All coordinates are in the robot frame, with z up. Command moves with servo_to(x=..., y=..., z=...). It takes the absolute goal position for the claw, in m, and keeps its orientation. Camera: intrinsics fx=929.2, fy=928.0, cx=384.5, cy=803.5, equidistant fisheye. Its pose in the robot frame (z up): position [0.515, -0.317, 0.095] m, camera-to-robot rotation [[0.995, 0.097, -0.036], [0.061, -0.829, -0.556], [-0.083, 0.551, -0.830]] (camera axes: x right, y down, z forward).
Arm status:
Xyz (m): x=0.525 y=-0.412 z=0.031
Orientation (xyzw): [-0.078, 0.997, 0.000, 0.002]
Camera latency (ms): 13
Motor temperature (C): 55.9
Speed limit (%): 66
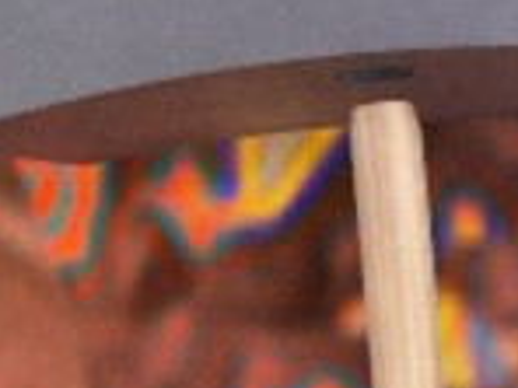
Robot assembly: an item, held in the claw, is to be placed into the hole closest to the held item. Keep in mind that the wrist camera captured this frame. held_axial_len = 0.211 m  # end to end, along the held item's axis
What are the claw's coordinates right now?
x=0.525 y=-0.412 z=0.031
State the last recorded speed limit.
66%
